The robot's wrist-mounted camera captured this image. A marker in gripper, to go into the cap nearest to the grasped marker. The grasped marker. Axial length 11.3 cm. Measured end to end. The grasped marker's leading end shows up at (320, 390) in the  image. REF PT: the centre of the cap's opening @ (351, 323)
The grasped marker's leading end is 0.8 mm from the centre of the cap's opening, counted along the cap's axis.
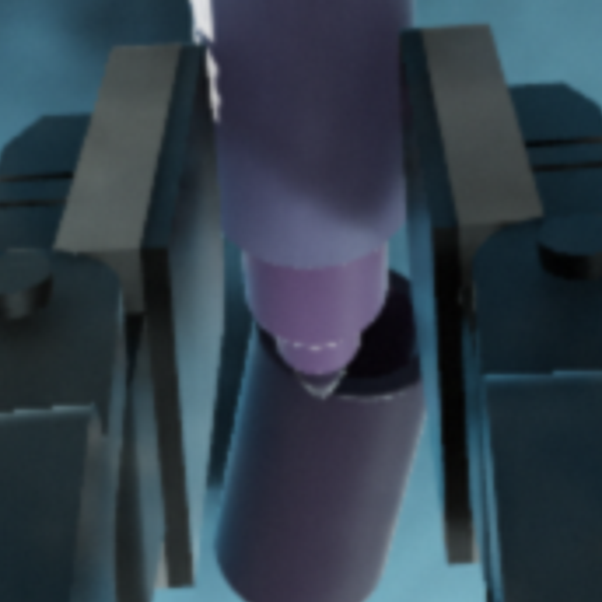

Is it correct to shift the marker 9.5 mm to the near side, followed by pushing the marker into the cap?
Not yet. That move goes the wrong way. Swing the marker's rear end 9° right and 7° to the far side, pivoting on its leading end. Shift the marker 9.5 mm to the far side. Then push it straight in.
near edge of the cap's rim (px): (340, 373)
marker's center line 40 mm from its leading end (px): (306, 60)
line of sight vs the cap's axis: 45°
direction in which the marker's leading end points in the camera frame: [-0.01, 0.80, 0.60]
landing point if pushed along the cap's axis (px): (319, 396)
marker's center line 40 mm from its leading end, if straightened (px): (400, 32)
